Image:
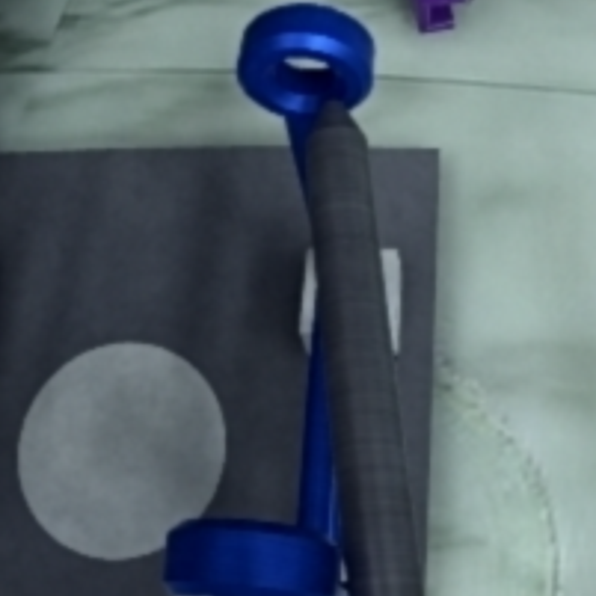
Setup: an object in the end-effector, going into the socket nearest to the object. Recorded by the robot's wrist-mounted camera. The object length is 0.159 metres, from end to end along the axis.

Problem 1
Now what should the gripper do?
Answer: Tilt the object's back end 9° left, pivoting on its leading end. Move the object 6.2 mm left and 3.5 mm away from the camera. Then push it straight in.
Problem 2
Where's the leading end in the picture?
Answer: (332, 104)
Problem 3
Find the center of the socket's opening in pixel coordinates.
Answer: (303, 86)
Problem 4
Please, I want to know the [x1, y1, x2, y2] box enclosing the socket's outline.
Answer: [263, 60, 343, 110]
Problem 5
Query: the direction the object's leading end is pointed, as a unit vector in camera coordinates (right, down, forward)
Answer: [-0.13, -0.93, 0.35]
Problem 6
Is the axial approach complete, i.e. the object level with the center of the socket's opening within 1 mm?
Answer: no
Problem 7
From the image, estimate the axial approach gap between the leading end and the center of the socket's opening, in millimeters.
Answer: 6.5 mm
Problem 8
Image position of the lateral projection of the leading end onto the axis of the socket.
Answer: (299, 111)
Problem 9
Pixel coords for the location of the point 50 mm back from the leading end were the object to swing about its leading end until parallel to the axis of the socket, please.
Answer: (308, 345)
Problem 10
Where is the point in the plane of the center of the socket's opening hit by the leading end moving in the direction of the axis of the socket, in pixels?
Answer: (335, 79)
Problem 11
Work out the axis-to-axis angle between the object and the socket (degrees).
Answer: 10°
